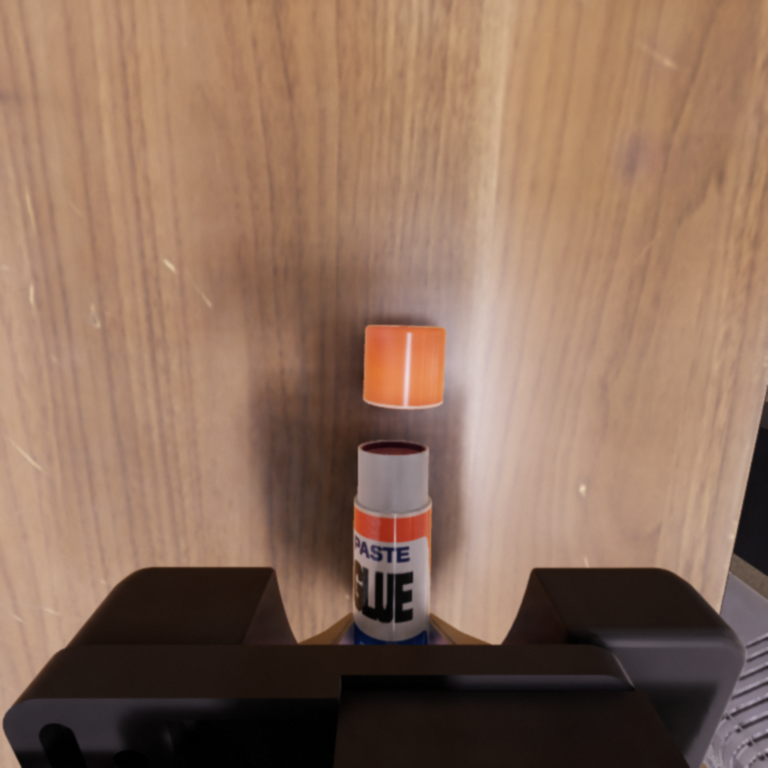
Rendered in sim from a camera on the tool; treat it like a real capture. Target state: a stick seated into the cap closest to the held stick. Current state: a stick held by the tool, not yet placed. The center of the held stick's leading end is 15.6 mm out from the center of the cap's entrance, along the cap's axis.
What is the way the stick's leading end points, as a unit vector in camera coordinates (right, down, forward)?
[0.01, -1.00, -0.06]
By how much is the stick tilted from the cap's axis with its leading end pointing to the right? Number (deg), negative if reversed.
-1
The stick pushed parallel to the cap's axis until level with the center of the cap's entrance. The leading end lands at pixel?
(394, 402)
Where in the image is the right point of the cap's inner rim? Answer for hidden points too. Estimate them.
(439, 401)
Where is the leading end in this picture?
(393, 446)
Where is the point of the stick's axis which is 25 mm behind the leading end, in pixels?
(392, 518)
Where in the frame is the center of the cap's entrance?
(402, 400)
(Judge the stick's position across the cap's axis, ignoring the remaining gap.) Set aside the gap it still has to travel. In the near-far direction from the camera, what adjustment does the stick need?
Move it farther from the camera.
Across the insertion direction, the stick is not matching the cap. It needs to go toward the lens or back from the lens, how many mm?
Back from the lens, 3.9 mm.
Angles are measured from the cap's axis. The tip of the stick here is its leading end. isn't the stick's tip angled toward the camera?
no
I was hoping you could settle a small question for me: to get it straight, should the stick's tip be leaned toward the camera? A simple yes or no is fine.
Yes
